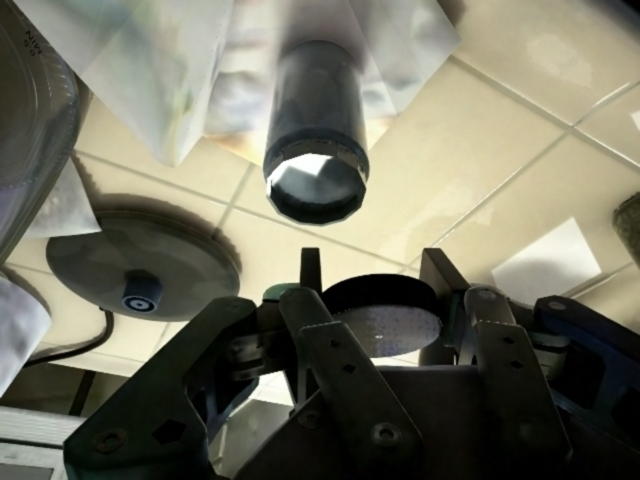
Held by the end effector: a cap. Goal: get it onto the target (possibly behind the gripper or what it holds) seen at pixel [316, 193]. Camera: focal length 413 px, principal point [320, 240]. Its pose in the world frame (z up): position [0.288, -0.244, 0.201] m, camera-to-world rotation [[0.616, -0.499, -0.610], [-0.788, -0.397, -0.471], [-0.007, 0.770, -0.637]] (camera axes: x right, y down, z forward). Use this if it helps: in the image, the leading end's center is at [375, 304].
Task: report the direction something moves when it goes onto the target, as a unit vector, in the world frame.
[0.00, 0.00, -1.00]

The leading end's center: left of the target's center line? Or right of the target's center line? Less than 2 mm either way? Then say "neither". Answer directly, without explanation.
right

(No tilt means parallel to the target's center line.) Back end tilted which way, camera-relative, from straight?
Away from the camera.

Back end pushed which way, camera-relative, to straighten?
Toward the camera.

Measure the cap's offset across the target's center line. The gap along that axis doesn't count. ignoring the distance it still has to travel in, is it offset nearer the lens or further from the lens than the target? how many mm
further from the lens, 24 mm

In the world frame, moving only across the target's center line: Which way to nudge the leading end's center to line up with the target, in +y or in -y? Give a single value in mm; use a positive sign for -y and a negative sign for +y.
-32

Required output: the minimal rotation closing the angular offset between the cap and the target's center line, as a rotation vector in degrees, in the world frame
[-3, 1, 0]

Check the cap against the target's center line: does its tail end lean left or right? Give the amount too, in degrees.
1° right
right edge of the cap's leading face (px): [436, 301]
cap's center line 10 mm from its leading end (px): [378, 329]
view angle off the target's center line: 44°
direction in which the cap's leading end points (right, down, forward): [-0.01, -0.80, 0.60]
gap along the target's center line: 35 mm
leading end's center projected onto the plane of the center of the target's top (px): [369, 232]
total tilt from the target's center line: 3°
